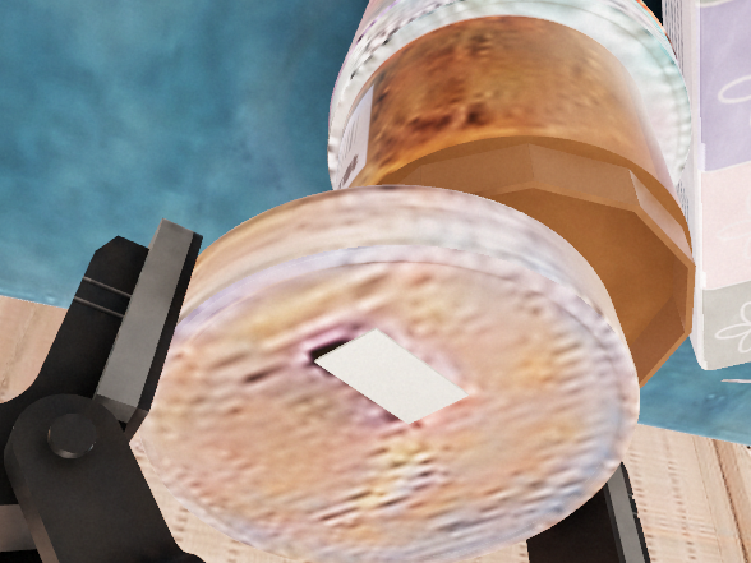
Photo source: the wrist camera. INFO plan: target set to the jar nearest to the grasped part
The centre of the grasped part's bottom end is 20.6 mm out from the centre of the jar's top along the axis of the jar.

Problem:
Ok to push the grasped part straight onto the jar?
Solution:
Not yet. Tilt the grasped part's tail end 4.2° to the left and 6.4° further from the camera, pivoting on its leading end. Move the grasped part 23.7 mm to the right and 10.0 mm further from the camera. Then slide it straight on.

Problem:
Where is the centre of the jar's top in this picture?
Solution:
(507, 328)

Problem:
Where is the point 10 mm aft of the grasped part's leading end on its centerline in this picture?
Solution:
(389, 423)

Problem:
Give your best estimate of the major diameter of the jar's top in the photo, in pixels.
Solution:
368 px

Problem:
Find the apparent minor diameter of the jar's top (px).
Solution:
240 px

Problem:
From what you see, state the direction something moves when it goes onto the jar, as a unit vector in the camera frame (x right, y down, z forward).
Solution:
[0.03, -0.75, 0.66]

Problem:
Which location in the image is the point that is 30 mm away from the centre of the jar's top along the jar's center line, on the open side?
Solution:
(520, 452)

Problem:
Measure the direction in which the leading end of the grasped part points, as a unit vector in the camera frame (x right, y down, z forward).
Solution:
[-0.04, -0.67, 0.74]

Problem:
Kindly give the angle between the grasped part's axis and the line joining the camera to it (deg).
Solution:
46.5°

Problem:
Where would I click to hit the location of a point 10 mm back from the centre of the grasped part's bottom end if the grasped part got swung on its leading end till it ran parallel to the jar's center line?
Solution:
(386, 427)

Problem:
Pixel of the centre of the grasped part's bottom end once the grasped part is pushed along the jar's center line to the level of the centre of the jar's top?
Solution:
(391, 300)
